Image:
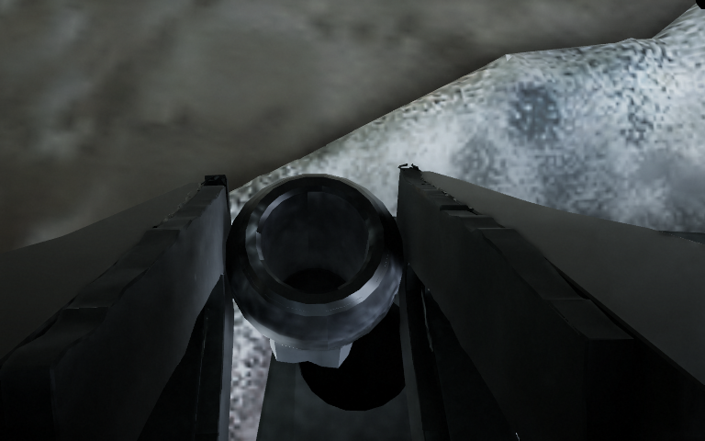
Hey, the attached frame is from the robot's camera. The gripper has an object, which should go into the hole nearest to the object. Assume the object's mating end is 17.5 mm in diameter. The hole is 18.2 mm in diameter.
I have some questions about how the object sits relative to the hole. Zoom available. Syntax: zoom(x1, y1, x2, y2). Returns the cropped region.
zoom(110, 91, 460, 441)
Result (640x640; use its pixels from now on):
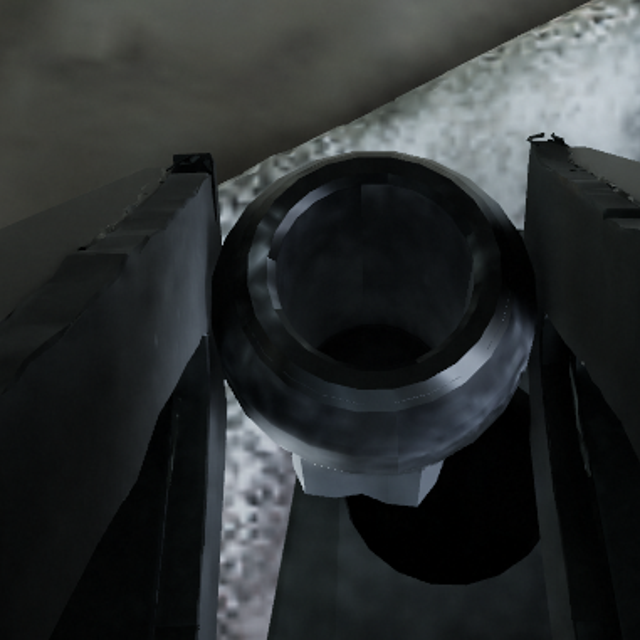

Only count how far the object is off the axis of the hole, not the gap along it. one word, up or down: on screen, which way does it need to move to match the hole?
down

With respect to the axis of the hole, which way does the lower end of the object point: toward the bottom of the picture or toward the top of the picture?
Down

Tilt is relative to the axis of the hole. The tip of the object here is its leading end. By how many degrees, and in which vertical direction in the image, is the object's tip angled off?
10° down

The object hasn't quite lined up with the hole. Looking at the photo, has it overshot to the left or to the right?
It has overshot to the left.

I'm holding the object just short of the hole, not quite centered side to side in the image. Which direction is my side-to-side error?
Leftward.
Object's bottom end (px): [373, 409]
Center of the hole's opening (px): [451, 471]
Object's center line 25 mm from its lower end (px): [374, 289]
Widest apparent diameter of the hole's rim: 223 px
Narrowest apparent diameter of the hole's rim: 219 px
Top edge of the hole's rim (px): [451, 362]
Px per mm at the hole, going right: 11.9
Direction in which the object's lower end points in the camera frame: [-0.05, 0.42, 0.91]

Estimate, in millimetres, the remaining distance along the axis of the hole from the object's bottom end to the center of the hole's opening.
Hard to tell from nearly end-on: roughly 0 to 13 mm. A look from the side would settle it.
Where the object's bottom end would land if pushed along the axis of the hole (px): [373, 420]
